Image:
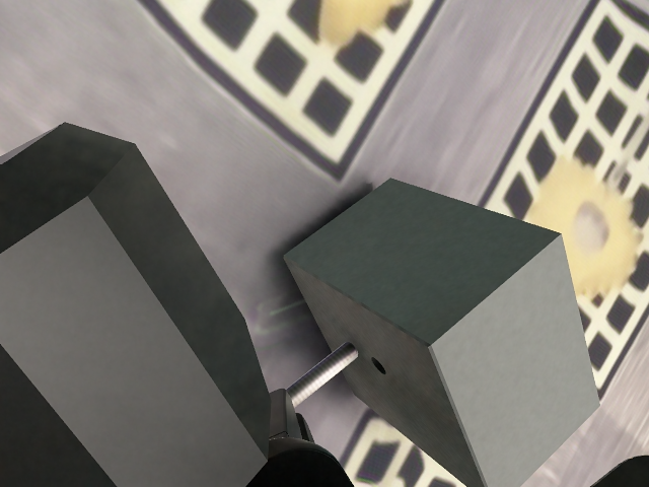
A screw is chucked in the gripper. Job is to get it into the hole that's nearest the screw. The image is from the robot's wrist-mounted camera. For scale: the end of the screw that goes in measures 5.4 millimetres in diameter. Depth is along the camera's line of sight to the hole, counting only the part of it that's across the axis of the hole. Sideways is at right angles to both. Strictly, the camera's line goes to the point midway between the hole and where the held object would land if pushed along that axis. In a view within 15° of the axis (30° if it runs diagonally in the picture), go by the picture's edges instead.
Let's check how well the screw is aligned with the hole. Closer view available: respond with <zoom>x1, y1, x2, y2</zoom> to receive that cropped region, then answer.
<zoom>270, 290, 410, 430</zoom>
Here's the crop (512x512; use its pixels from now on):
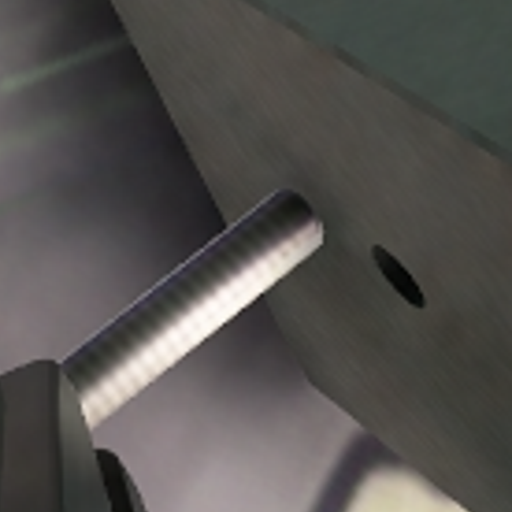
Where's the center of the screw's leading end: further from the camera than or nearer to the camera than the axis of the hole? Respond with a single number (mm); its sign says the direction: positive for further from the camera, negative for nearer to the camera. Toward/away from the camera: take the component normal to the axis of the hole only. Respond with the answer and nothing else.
3.7
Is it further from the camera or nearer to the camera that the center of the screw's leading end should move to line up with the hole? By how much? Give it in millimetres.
3.7 mm nearer
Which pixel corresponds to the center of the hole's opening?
(398, 276)
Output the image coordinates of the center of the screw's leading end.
(306, 211)
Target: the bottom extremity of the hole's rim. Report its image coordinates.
(424, 308)
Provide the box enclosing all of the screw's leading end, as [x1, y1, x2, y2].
[283, 183, 329, 239]
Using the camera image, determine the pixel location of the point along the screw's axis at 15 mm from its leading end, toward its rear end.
(157, 330)
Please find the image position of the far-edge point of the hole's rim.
(389, 282)
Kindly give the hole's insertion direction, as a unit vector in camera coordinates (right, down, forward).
[0.77, -0.56, 0.31]
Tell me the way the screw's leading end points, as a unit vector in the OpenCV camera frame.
[0.77, -0.56, 0.30]
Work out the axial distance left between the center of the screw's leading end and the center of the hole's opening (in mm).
1.4
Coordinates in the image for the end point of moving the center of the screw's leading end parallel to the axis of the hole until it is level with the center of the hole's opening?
(320, 200)
